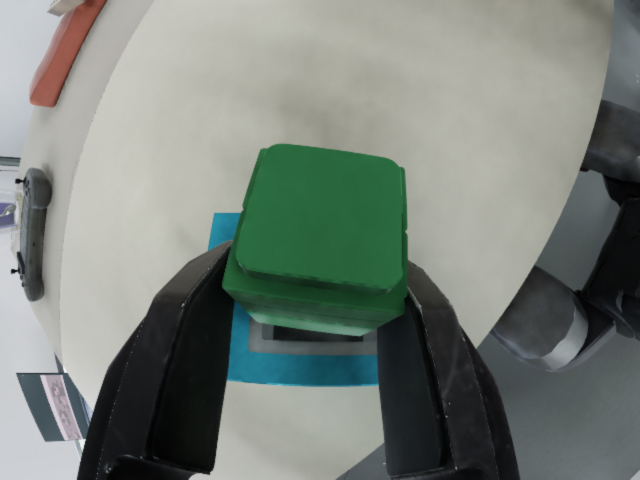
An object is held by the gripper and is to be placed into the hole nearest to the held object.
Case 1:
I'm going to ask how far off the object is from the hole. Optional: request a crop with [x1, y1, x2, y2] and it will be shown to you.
[150, 130, 400, 380]
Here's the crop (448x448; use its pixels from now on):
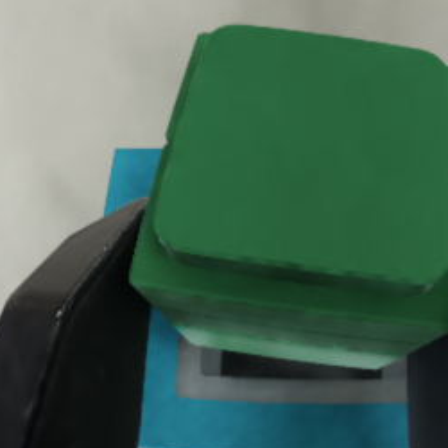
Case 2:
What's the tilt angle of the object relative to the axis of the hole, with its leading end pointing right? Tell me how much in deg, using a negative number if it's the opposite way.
-2.3
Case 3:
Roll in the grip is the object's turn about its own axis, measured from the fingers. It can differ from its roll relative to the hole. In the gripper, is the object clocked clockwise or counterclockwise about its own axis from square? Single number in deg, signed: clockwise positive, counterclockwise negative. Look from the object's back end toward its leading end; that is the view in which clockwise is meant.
5.9
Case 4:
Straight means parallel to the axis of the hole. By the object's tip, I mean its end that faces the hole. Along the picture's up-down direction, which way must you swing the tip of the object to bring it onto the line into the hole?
Upward
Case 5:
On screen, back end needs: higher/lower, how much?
Lower, 2.3°
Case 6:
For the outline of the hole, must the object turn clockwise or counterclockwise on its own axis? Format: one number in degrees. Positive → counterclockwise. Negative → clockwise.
6.4
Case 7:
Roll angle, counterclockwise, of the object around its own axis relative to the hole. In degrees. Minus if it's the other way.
-6.4
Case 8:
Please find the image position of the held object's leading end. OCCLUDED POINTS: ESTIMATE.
(296, 268)
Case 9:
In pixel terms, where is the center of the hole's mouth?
(304, 279)
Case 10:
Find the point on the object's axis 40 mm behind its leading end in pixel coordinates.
(314, 151)
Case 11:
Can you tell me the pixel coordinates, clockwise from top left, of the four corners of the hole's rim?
(213, 186), (398, 190), (406, 378), (199, 375)
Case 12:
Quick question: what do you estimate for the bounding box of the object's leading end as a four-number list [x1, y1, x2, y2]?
[189, 174, 392, 370]
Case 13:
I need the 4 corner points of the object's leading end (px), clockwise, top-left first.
(223, 174), (392, 198), (379, 370), (189, 344)
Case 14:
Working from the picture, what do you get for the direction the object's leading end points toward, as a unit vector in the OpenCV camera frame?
[-0.06, 0.42, 0.91]
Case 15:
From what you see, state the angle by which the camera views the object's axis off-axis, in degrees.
16.9°
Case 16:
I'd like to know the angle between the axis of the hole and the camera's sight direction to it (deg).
13.2°
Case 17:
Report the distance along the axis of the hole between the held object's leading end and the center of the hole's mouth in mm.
Unclear from nearly end-on: probably 1 to 12 mm. A look from the side would settle it.
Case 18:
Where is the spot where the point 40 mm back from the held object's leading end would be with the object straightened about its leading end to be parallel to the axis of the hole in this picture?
(298, 164)
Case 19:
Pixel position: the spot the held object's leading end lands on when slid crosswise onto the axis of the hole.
(305, 268)
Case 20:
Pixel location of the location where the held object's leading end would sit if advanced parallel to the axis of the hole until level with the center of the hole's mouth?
(296, 279)
